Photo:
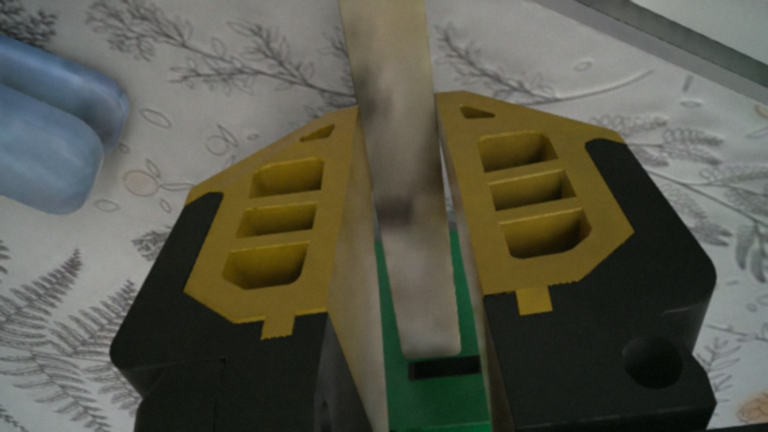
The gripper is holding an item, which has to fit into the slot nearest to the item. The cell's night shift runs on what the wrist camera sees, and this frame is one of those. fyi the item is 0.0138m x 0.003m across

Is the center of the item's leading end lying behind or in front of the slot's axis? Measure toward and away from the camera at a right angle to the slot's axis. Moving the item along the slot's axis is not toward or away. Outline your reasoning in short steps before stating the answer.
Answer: Leading end at (431, 353), slot at (446, 367)
Gap along the axis ≈ 3.6 mm
Pushed straight in, it lands at (434, 362)
Its miss has a component of 7.9 px away from the viewer
Scale that way ≈ 3.35 px/mm
Offset = 7.9 / 3.35 = 2.4 mm
So: Behind
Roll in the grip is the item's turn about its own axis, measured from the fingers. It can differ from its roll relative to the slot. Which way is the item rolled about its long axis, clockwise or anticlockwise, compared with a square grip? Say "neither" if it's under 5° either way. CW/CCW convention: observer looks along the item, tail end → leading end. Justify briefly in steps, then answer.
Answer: Across its leading end, its midline runs from (403, 355) to (460, 350)
Square in the fingers, that would run from (403, 356) to (460, 349)
So it's rolled about 2° clockwise
So: neither
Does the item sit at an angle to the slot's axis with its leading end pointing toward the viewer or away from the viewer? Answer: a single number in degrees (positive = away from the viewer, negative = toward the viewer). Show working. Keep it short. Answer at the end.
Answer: Leading end at (431, 353)
50 mm back along its center line: (409, 194)
If it were straight, that would be at (389, 194)
The difference has a component of 3.9 px toward the viewer
At about 3.23 px/mm, that's 3.9 / 3.23 = 1.2 mm
Its tail end leans asin(1.2 / 50) = 1° that way, so its leading end points away from the viewer
So: 1
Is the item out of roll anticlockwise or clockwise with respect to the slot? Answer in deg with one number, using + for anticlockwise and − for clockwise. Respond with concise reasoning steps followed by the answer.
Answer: Across its leading end, its midline runs from (403, 355) to (460, 350)
Matched to the slot, that would run from (403, 354) to (460, 351)
So it's rolled about 2° anticlockwise
So: 2
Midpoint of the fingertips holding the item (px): (399, 125)
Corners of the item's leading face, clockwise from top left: (403, 350), (460, 345), (461, 355), (403, 360)
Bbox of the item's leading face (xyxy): [403, 345, 461, 360]
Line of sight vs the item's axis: 38°
